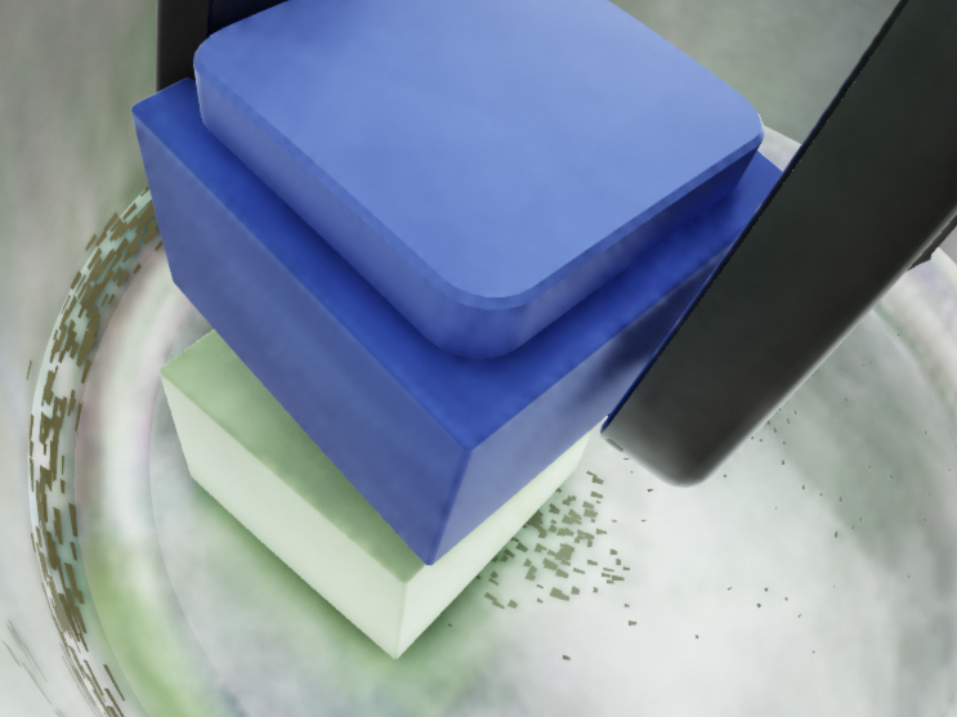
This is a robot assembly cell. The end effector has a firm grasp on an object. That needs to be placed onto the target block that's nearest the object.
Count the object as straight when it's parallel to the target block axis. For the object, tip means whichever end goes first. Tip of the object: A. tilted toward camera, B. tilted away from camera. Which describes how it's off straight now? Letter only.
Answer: B
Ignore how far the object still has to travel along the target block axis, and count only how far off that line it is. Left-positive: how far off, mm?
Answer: -3.6 mm
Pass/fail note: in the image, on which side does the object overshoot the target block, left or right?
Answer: Right
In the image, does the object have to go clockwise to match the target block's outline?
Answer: No.
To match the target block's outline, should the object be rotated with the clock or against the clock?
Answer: against
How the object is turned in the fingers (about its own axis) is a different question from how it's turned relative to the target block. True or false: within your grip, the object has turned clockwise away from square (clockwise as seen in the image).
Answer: True
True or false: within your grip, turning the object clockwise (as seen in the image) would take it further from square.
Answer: True
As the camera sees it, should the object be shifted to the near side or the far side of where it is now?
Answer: the far side
